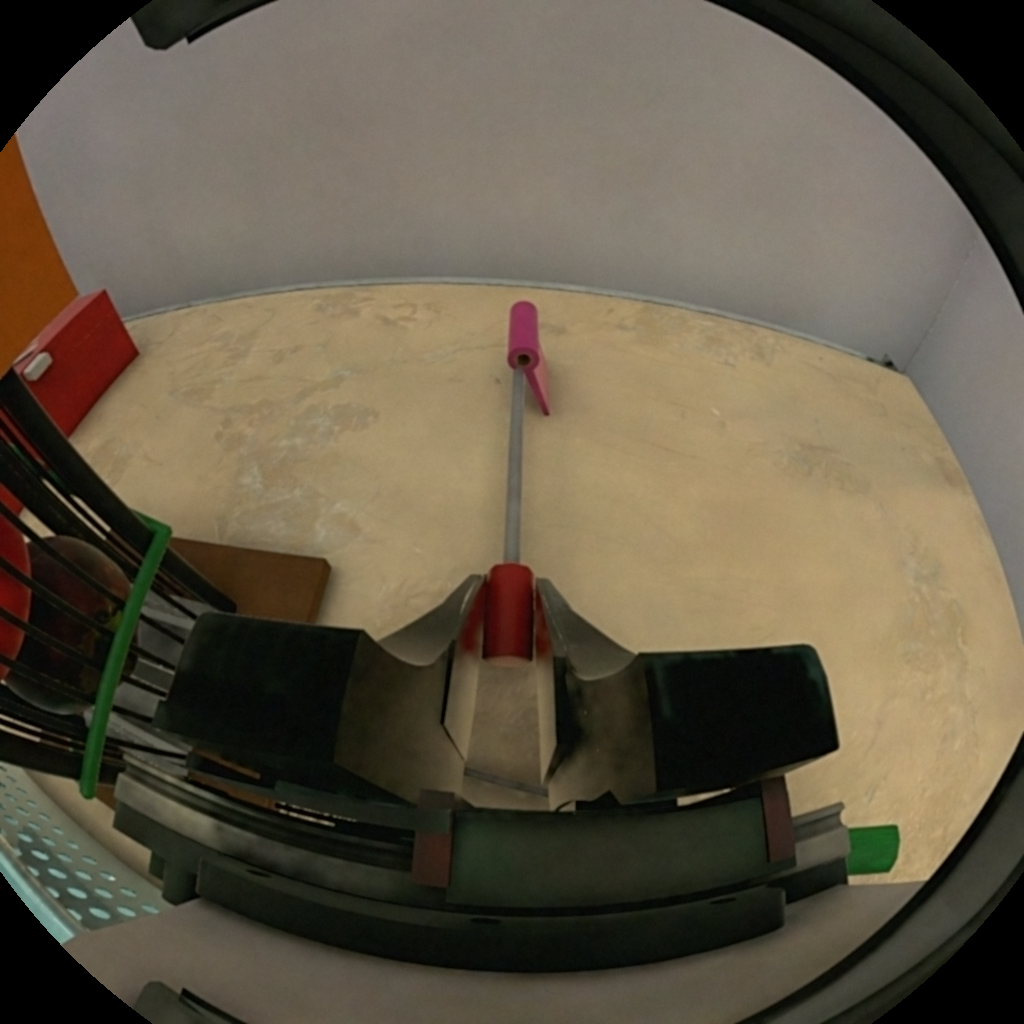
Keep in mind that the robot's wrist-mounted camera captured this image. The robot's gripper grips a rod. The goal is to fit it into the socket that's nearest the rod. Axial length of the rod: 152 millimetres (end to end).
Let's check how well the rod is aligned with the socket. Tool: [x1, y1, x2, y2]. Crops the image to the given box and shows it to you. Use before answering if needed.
[460, 320, 560, 420]
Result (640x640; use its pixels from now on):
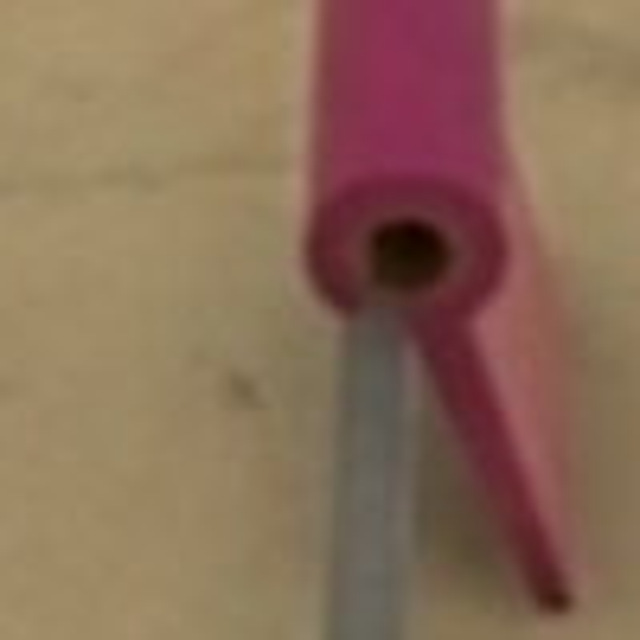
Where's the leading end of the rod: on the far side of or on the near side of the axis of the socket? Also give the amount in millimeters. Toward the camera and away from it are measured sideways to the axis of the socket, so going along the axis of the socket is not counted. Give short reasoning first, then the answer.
Leading end at x=377, y=303, socket at x=406, y=256
Gap along the axis ≈ 1.4 mm
Pushed straight in, it lands at x=377, y=293
Its miss has a component of 37.9 px to the far side
Scale that way ≈ 9.53 px/mm
Offset = 37.9 / 9.53 = 4.0 mm
Answer: far side, 4.0 mm
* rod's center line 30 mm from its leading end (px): x=367, y=540
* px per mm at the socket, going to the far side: 9.6
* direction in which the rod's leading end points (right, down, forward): [0.03, -0.83, 0.55]
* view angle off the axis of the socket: 36°
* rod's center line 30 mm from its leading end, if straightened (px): x=372, y=538
